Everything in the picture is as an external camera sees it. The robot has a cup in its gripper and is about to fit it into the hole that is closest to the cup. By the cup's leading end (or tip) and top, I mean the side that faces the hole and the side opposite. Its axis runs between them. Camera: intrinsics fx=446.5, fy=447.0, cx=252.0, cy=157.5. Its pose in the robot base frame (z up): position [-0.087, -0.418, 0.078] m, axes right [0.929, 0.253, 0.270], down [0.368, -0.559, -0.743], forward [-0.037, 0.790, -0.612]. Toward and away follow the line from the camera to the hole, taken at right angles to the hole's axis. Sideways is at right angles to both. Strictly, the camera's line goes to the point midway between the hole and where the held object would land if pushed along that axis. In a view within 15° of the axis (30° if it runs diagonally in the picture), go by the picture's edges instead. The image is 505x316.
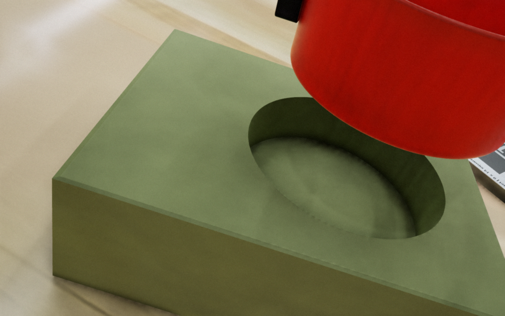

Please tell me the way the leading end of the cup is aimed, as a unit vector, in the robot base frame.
[0.02, 0.00, -1.00]

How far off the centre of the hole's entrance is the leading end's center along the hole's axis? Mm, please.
28 mm

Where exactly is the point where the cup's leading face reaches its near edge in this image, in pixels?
[367, 139]

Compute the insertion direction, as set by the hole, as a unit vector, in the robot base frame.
[0.00, 0.00, -1.00]

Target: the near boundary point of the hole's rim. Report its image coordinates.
[314, 216]

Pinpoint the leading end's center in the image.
[393, 90]

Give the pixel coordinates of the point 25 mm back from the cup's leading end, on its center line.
[431, 16]

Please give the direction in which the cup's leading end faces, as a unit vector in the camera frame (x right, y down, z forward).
[-0.25, 0.75, 0.61]

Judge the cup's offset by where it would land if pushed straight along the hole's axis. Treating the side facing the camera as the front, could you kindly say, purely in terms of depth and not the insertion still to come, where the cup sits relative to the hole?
Behind it

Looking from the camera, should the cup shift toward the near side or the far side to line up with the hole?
Near side

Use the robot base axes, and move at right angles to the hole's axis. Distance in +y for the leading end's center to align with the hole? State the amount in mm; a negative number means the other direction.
-2

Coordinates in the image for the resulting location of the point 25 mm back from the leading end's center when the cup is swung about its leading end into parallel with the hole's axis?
[433, 17]

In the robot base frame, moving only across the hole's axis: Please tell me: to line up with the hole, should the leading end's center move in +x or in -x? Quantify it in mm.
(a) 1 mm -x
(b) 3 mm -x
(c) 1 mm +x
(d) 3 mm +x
b

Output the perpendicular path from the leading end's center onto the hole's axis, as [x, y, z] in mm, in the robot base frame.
[-3.3, -2.5, 0.0]

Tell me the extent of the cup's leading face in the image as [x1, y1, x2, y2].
[289, 37, 498, 162]

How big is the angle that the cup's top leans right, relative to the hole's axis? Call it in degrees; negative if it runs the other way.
-1

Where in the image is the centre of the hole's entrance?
[347, 156]

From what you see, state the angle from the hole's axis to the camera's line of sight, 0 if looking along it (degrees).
57 degrees

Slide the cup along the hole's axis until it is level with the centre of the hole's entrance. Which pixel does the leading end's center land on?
[356, 156]
